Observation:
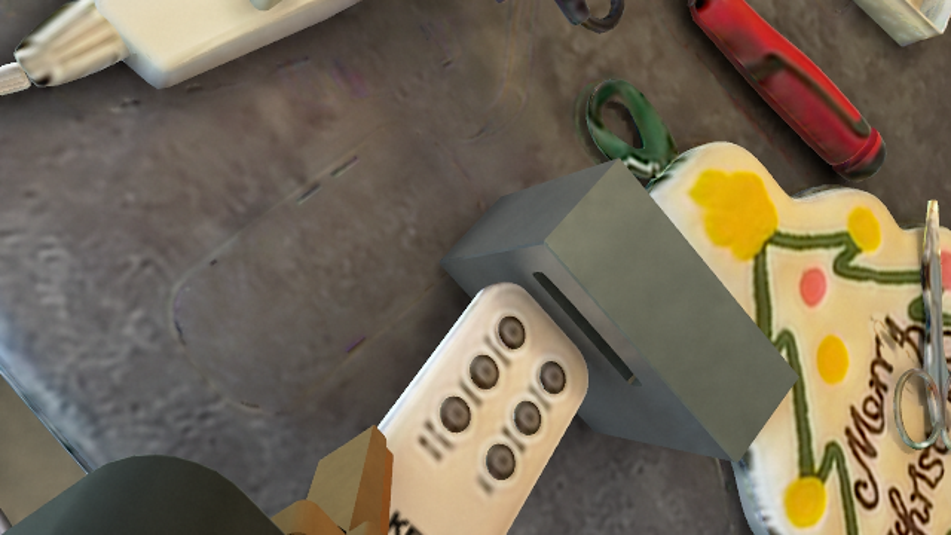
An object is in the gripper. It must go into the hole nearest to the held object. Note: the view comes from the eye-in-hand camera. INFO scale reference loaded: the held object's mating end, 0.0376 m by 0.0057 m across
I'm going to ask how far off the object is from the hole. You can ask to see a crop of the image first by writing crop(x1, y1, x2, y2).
crop(290, 35, 790, 535)
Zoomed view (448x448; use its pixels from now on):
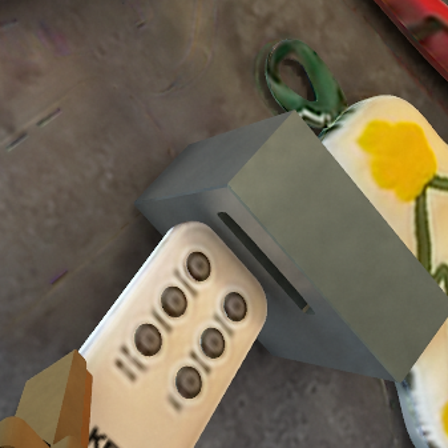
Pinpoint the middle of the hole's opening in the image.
[267, 264]
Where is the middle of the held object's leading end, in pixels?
[231, 256]
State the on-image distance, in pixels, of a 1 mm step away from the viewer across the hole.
1.3
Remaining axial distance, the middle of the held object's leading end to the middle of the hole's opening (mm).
2 mm
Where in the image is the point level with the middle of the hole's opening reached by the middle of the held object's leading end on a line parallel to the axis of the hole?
[235, 251]
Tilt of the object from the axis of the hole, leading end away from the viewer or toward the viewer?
Away
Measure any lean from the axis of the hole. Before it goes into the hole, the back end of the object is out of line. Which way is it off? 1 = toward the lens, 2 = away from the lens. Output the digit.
1
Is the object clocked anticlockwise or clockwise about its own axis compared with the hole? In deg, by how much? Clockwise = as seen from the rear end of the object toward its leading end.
0°
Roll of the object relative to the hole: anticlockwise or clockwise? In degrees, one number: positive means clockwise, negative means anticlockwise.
0
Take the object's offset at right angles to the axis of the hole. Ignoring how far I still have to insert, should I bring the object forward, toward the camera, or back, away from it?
I should bring it forward.
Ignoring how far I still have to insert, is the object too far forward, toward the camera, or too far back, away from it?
It's too far back.
